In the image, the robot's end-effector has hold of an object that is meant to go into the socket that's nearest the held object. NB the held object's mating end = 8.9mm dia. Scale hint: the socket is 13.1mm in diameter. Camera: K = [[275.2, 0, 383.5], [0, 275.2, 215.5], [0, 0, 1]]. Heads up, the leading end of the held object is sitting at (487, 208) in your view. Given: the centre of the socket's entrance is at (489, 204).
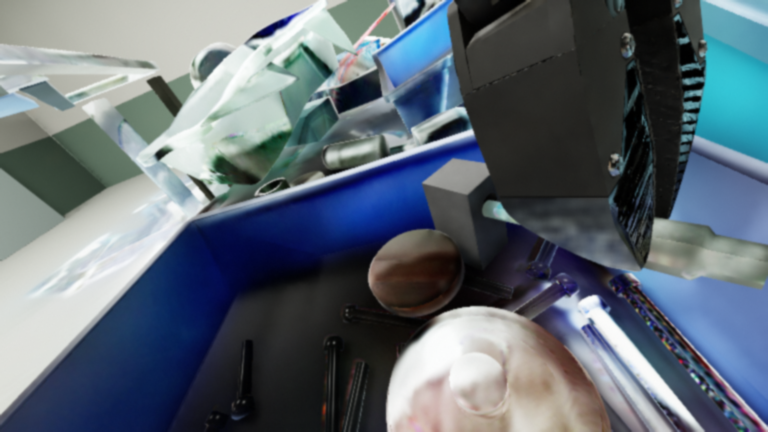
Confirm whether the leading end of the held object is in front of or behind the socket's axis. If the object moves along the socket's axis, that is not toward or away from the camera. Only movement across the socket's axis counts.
in front
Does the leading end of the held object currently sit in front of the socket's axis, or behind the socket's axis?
in front
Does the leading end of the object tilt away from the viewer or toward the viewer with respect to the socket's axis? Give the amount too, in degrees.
away, 4°
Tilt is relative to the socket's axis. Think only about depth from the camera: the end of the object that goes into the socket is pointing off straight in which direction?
Away from the camera
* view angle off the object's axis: 57°
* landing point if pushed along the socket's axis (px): (483, 207)
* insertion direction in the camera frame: [-0.61, -0.27, 0.74]
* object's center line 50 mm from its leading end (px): (602, 232)
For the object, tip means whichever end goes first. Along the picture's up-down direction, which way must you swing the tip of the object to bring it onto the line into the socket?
Upward
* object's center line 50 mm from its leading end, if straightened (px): (601, 240)
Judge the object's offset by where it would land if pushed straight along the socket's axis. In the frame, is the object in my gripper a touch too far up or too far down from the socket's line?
down
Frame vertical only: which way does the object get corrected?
Toward the top
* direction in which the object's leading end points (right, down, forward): [-0.58, -0.21, 0.79]
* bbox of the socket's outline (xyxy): [482, 192, 496, 215]
